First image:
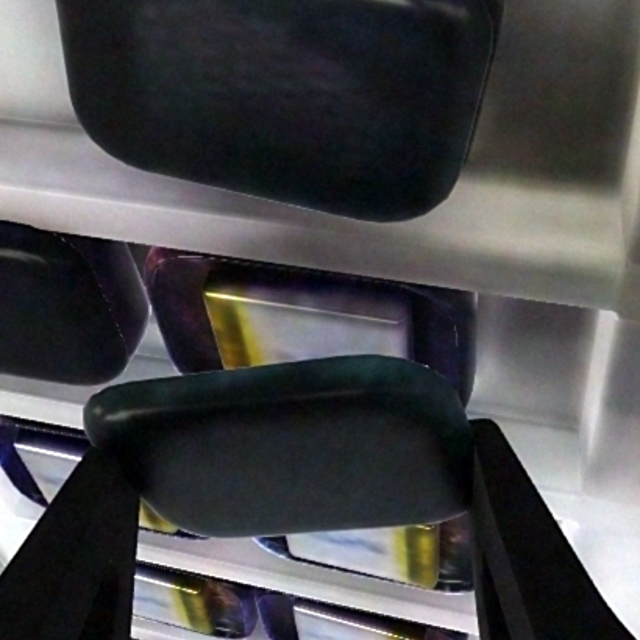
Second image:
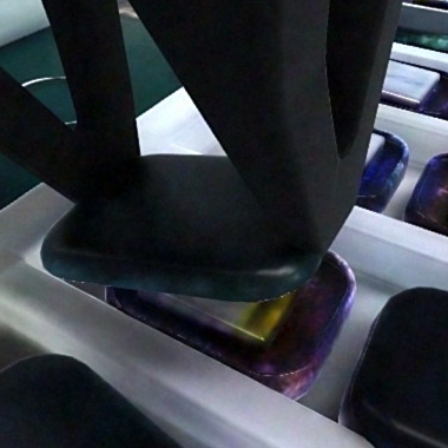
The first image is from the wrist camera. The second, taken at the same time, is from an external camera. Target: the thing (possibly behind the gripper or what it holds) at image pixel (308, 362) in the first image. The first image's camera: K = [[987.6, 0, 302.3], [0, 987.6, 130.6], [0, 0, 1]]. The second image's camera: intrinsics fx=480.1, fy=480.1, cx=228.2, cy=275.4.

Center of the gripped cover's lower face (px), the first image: (289, 448)
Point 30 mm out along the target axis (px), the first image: (250, 568)
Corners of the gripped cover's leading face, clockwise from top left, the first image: (52, 389), (437, 342), (502, 501), (180, 526)
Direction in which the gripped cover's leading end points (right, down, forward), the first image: [0.06, -0.71, 0.70]
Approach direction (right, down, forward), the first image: [0.24, -0.68, 0.69]
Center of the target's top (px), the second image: (230, 268)
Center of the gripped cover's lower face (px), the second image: (194, 218)
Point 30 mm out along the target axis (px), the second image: (233, 136)
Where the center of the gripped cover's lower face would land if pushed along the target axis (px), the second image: (197, 288)
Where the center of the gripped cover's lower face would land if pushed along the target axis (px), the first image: (321, 332)
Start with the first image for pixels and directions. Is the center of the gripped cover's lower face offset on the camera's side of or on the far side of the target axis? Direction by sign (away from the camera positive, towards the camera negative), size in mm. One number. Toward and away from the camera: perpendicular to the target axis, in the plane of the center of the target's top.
-8.6
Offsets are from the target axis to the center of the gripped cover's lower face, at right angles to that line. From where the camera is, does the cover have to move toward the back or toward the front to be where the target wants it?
back
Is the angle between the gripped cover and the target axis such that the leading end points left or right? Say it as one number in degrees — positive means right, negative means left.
-10
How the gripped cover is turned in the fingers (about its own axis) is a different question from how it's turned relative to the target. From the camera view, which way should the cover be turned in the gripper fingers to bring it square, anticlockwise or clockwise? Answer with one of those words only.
clockwise
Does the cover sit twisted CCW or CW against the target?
It sits twisted 12° CCW.
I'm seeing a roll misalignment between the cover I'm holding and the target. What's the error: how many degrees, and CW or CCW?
12° CCW
